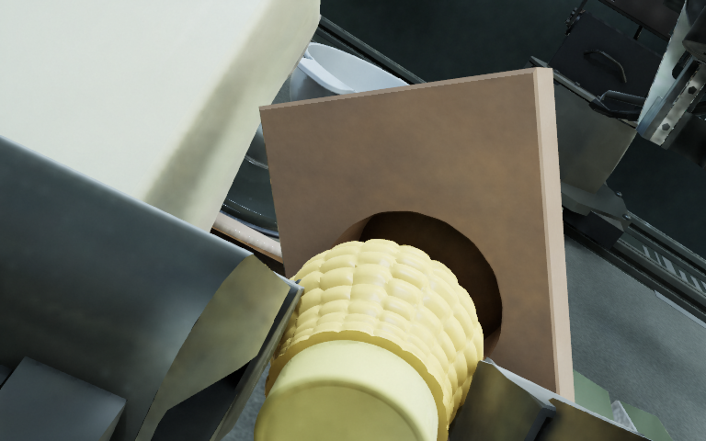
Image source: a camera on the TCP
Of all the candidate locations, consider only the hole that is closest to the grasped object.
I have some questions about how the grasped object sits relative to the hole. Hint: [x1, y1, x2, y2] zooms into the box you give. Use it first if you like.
[140, 31, 550, 441]
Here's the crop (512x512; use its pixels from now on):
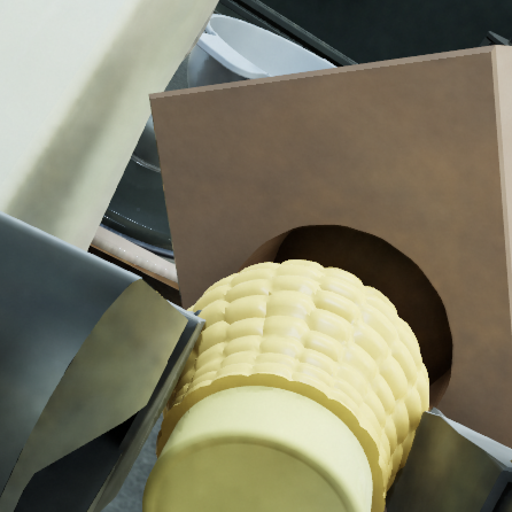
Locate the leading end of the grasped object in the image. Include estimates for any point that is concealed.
(299,371)
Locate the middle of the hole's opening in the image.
(331,341)
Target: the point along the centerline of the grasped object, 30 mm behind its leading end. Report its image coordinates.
(261,494)
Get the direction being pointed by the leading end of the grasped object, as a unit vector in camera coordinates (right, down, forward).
[0.19, -0.33, 0.93]
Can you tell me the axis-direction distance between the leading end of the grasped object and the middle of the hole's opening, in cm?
1.37 cm
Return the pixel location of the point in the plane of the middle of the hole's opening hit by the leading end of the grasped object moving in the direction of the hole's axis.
(325,340)
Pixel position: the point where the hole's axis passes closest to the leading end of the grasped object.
(305,371)
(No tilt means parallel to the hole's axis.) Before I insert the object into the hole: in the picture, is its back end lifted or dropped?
Dropped
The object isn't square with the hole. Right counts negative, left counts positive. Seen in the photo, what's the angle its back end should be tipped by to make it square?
11°
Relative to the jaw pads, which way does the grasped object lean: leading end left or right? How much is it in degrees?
Right, 4°
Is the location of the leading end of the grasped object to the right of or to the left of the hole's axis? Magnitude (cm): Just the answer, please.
Left, 0.11 cm
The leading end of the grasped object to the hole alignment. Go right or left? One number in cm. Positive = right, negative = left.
+0.11
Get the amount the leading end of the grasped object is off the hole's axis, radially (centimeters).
0.11 cm
